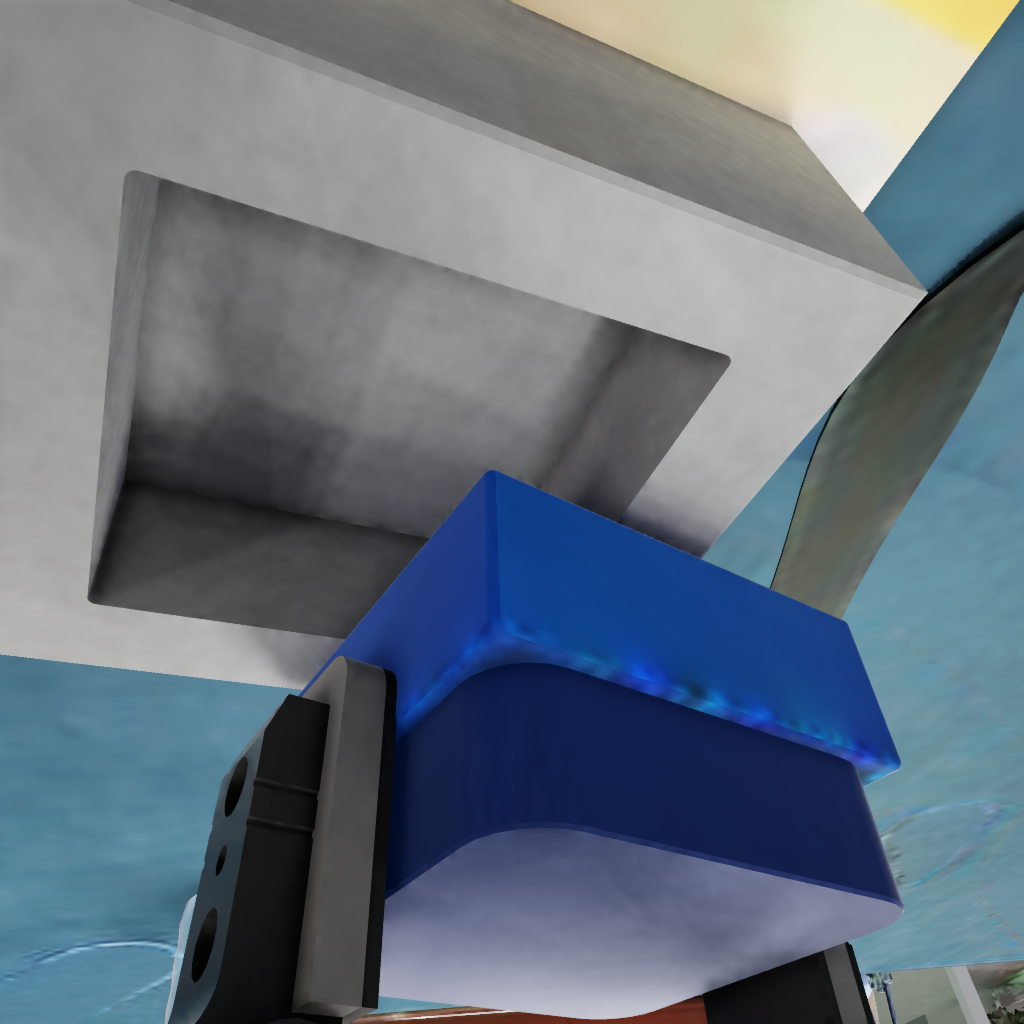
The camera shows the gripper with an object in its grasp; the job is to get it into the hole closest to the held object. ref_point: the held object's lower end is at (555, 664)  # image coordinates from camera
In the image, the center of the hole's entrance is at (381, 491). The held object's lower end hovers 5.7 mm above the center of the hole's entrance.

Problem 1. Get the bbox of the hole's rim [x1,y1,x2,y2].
[86, 166, 735, 663]

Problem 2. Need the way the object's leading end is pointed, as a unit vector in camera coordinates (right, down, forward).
[-0.04, -0.73, 0.68]

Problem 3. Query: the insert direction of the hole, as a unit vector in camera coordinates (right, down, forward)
[-0.11, -0.73, 0.68]

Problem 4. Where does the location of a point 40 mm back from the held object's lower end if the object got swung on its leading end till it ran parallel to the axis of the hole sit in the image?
(600, 939)

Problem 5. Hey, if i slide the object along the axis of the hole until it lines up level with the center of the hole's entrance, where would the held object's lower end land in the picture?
(550, 634)

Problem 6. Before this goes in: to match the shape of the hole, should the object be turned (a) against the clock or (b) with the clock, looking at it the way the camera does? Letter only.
a

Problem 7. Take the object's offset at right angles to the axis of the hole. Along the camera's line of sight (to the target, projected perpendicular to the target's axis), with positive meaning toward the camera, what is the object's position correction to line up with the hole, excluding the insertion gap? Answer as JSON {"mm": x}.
{"mm": 36.0}

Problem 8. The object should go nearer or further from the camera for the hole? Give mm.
Nearer, 36.0 mm.

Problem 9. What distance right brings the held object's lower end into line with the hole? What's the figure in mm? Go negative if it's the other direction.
-22.1

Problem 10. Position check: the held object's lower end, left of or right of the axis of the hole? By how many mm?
right, 22.1 mm

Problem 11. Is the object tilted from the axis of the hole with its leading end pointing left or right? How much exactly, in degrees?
right, 4 deg

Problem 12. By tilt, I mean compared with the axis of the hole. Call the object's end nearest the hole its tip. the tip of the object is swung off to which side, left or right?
right
